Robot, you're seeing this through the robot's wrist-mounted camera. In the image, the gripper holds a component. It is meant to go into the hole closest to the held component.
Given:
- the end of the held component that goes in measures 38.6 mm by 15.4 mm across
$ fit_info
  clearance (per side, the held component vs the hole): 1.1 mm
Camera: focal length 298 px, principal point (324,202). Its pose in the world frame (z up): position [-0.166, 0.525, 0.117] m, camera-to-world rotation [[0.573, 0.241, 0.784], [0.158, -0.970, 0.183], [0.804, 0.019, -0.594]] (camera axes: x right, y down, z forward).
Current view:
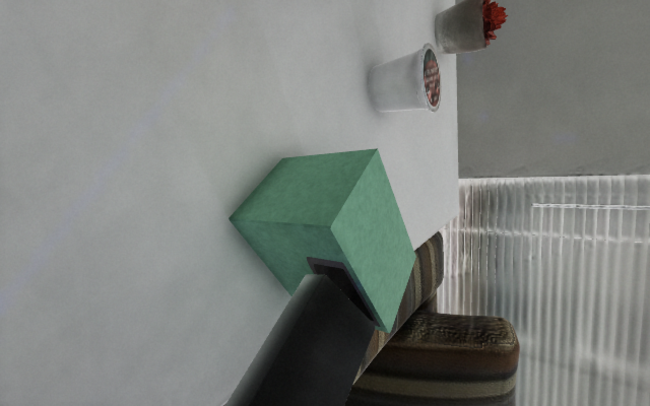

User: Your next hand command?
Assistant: Roll the component 16.5° clockwise, as seen from its back end. Then slide it straight in.

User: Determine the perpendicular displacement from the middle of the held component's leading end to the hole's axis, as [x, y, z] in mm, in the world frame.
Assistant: [-0.2, 0.1, 0.0]

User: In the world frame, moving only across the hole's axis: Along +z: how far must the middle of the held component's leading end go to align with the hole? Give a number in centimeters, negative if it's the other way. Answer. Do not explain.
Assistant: 0.00

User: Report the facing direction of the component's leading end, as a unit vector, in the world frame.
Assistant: [0.54, 0.84, 0.04]

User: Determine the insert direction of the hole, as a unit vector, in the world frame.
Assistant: [0.55, 0.84, 0.00]

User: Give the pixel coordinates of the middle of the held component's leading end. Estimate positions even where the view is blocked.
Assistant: (340,299)

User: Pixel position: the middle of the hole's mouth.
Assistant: (343,293)

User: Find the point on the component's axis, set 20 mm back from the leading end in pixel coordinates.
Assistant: (318,341)

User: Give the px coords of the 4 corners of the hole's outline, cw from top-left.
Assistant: (309,262), (343,268), (374,321), (343,312)

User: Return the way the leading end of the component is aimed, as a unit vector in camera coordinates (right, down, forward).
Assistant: [0.47, -0.69, 0.55]

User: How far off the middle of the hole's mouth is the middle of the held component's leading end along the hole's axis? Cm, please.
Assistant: 0.32 cm

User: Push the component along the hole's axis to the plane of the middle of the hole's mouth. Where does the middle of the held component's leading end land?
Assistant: (343,293)
